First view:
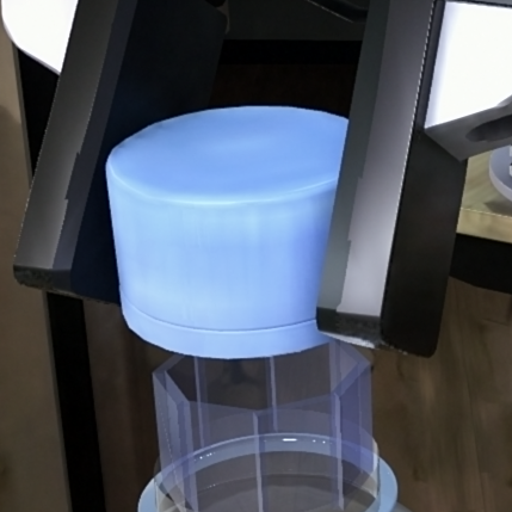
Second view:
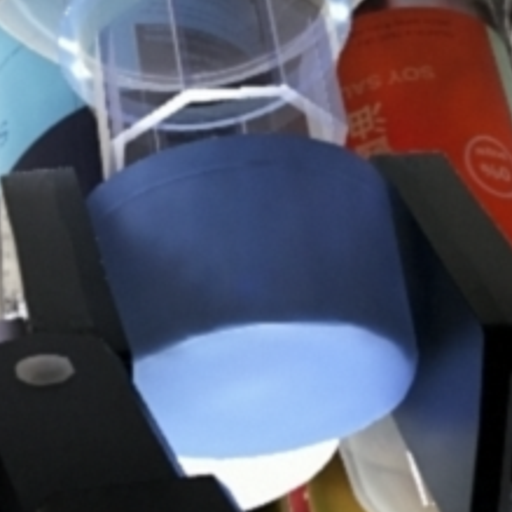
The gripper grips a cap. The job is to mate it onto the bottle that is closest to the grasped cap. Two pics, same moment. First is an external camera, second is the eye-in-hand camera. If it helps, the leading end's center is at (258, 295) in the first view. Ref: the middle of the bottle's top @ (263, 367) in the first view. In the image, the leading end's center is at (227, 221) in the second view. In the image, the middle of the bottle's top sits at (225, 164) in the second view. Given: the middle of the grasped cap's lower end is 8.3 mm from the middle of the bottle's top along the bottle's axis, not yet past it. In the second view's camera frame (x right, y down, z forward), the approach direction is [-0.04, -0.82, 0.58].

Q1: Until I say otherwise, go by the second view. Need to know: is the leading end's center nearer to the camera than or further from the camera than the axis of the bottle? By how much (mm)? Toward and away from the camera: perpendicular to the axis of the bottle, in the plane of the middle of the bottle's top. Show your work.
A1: The second view: leading end at (227, 221), bottle at (225, 164)
The first view: leading end at (258, 295), bottle at (263, 367)
Let g be the gap along the axis, d the offset away from the second view's camera, and s the offset to the right in the second view
s ≈ -0.6 mm
In the second view it looks 5.4 mm out along the axis: 0.8 g + 0.61 d = 5.4
In the first view it looks 8.4 mm out along the axis: 0.9 g - 0.41 d - 0.12 s = 8.4
Solving: g = 8.3 mm, d = -2.1 mm
So: nearer, 2.1 mm
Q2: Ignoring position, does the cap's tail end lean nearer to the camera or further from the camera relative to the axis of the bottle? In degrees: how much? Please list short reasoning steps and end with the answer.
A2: If it were straight, the cap would be seen about 55° from end-on
It's seen about 59° from end-on
Its tail end leans 59 - 55 = 4° further from the camera, so its leading end points nearer to the camera
So: further, 4°
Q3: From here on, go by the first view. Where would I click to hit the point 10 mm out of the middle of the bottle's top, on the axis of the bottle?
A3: (258, 288)
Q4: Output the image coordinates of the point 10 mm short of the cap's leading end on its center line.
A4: (251, 217)
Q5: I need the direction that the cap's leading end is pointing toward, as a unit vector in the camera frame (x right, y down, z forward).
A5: [-0.03, 0.90, 0.43]
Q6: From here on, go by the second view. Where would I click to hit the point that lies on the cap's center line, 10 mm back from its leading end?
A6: (242, 314)
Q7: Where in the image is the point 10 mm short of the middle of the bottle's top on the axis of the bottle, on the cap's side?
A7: (238, 247)
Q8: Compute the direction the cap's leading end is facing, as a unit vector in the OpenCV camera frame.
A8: [-0.05, -0.86, 0.51]
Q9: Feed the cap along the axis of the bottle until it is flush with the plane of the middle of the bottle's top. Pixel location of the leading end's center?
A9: (216, 153)
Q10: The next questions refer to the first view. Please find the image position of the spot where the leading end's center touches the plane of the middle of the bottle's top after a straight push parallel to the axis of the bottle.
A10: (262, 359)
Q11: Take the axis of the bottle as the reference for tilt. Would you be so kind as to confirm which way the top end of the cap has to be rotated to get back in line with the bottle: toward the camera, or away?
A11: Away
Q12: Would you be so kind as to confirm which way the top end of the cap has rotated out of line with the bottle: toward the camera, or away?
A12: Toward
